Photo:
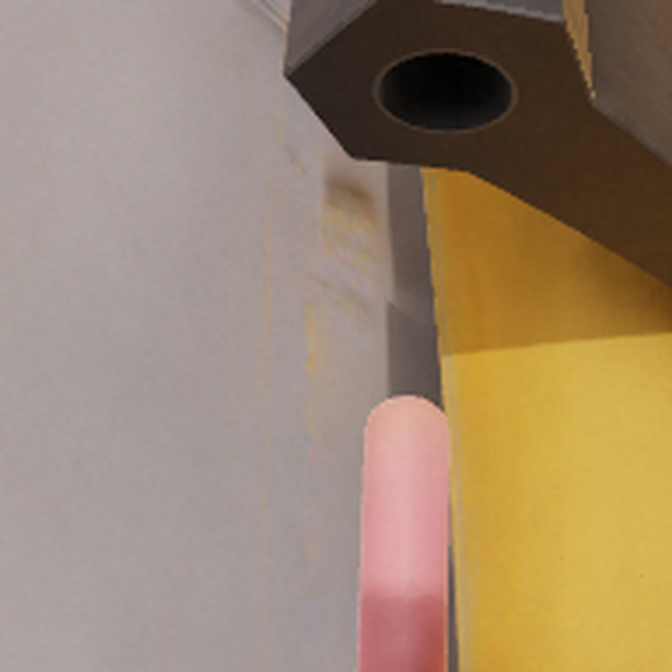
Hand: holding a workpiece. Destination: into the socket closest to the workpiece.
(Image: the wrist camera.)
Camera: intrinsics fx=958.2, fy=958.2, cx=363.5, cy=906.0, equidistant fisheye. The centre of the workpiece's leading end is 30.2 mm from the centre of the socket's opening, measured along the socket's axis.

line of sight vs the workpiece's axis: 66°
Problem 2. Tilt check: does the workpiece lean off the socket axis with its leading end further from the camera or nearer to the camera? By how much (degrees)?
further, 1°
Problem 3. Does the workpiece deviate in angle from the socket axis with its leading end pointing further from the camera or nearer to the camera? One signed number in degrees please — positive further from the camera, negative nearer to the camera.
1
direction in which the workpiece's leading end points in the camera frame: [0.03, -0.99, -0.11]
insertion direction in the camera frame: [0.04, -0.99, -0.12]
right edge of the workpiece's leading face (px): [445, 404]
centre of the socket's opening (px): [445, 93]
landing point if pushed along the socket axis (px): [416, 125]
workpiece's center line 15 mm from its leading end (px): [403, 575]
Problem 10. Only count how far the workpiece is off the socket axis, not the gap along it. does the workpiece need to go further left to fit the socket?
no
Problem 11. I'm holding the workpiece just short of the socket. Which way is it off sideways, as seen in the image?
Left.
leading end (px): [407, 402]
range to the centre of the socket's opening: 9.4 cm
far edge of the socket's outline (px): [443, 131]
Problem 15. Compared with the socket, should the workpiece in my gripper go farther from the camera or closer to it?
It should go closer to the camera.
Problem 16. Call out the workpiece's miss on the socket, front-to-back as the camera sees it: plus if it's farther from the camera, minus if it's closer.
+5.0 mm
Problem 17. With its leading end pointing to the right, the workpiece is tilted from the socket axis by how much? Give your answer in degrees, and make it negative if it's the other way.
-1
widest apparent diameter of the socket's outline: 134 px
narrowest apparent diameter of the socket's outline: 78 px
